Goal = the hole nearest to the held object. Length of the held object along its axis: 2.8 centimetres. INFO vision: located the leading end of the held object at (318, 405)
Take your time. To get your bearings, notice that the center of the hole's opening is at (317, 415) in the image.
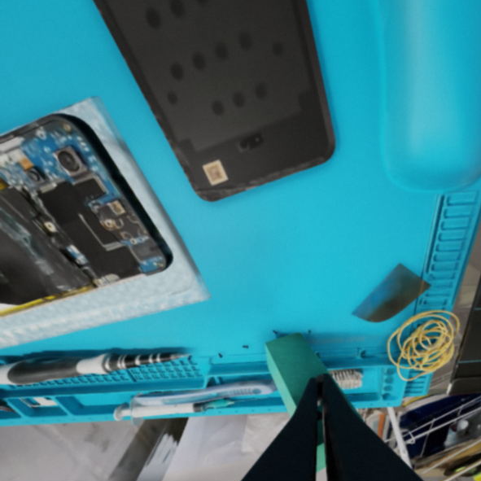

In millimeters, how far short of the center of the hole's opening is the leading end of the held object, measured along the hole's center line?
5.1 mm
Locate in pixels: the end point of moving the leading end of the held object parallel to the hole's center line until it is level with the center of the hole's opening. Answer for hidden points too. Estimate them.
(318, 411)
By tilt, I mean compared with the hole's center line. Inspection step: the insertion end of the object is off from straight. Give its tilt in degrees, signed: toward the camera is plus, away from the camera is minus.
-10°
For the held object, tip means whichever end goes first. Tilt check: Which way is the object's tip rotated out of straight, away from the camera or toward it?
The tip is rotated 10° away from the camera.
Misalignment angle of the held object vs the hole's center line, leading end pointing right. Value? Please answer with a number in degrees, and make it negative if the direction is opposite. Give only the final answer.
-1
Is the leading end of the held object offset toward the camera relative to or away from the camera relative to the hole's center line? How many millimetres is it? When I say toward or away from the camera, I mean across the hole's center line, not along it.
Away, 2.6 mm
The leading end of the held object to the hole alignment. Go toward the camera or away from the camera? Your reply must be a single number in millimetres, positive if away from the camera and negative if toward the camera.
-2.6
